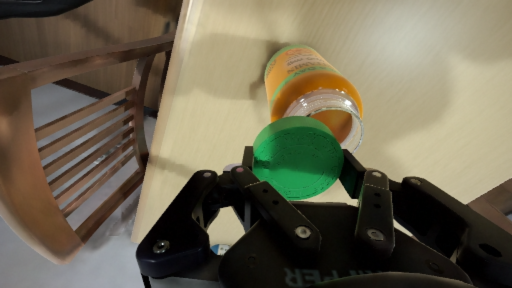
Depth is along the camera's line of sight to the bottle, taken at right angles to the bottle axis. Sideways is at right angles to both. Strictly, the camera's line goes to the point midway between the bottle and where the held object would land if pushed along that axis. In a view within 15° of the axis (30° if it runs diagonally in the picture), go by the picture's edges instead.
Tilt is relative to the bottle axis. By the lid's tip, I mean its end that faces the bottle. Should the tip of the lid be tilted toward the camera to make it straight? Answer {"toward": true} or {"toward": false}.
{"toward": true}
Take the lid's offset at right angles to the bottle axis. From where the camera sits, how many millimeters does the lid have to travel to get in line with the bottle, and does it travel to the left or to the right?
29.0 mm, to the right
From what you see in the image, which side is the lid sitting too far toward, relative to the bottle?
The left
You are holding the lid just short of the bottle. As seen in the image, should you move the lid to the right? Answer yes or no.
Yes
